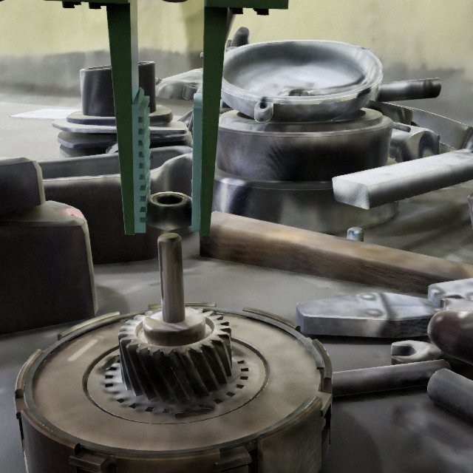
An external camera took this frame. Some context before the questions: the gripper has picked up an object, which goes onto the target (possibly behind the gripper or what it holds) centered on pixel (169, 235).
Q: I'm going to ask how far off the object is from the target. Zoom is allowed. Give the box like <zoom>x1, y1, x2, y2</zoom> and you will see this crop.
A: <zoom>130, 190, 230, 290</zoom>
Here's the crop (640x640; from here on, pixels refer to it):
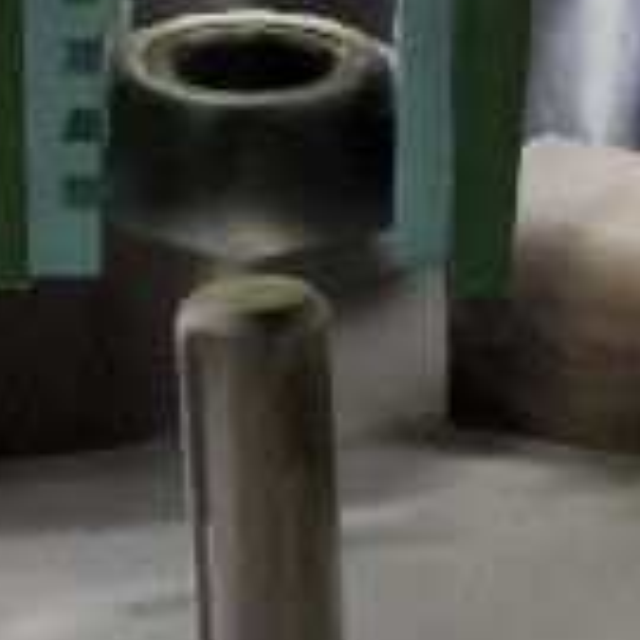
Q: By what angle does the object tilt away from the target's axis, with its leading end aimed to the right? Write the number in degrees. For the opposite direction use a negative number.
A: -3
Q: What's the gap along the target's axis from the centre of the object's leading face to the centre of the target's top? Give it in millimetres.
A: 6.9 mm
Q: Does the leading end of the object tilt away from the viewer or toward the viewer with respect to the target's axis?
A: Away
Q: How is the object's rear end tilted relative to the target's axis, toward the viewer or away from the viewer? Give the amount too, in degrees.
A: Toward, 7°
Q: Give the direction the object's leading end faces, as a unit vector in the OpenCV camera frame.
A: [-0.04, 0.91, 0.41]
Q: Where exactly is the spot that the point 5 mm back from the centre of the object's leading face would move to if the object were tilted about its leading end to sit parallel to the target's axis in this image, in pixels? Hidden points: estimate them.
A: (245, 111)
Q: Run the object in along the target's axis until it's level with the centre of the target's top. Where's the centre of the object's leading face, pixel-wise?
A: (256, 308)
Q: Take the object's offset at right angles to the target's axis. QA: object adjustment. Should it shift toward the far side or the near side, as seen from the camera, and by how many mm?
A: Far side, 2.9 mm
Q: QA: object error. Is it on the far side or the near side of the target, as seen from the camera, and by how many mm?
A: Near side, 2.9 mm
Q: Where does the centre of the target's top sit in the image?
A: (252, 293)
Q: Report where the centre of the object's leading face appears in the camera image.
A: (250, 194)
